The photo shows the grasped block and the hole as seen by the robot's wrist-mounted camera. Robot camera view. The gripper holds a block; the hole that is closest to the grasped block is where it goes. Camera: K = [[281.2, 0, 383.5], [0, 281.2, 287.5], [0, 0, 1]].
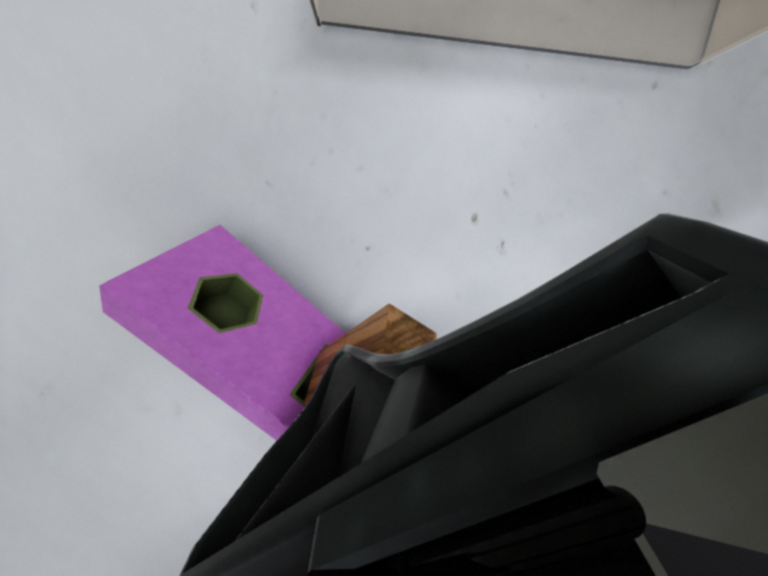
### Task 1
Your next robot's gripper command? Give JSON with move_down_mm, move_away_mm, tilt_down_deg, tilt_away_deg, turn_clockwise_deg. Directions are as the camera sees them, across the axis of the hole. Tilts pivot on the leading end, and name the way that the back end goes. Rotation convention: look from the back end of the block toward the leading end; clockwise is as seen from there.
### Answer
{"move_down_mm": -0.1, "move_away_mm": 0.0, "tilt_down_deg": 0, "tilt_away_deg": -4, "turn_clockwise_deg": 17}
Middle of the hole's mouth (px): (334, 387)
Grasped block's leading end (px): (335, 386)
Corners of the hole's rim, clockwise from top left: (327, 347), (366, 381), (342, 431), (294, 393)
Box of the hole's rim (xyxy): [294, 347, 366, 431]
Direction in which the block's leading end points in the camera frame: [-0.64, 0.48, 0.60]
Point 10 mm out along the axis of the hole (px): (343, 382)
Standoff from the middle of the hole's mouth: 1 mm
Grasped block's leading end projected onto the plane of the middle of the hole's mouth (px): (334, 387)
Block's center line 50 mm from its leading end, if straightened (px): (393, 355)
